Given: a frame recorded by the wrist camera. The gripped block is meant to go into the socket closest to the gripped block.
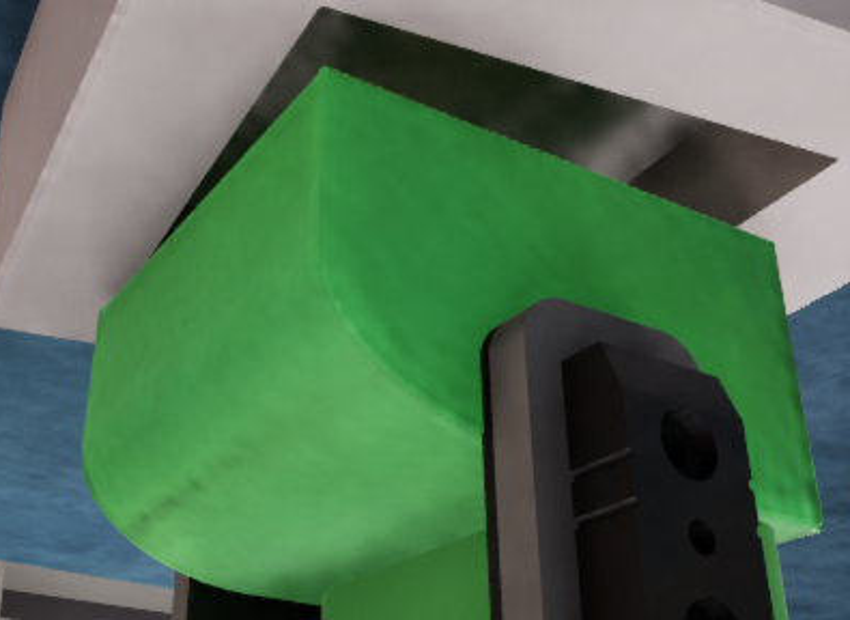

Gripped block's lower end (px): (411, 278)
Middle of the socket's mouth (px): (445, 234)
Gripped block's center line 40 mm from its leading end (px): (415, 586)
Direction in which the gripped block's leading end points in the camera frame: [0.03, -0.89, 0.46]
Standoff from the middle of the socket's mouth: 0.33 cm
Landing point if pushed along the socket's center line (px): (409, 256)

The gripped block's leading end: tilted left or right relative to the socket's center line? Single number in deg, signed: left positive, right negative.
-2

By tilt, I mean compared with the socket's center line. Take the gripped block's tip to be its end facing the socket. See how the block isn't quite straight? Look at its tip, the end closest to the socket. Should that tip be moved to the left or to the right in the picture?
Left

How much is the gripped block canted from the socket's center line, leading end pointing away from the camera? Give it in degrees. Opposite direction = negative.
2

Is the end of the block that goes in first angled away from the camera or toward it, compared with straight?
away

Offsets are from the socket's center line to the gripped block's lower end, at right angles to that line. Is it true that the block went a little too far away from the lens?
Yes

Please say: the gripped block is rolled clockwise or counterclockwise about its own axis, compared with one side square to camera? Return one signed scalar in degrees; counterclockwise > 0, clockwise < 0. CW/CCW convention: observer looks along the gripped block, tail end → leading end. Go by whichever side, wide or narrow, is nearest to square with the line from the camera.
-34

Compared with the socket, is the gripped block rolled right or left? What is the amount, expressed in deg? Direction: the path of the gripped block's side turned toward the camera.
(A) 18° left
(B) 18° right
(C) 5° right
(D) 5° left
C

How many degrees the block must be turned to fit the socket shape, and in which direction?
5° counterclockwise
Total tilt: 3°
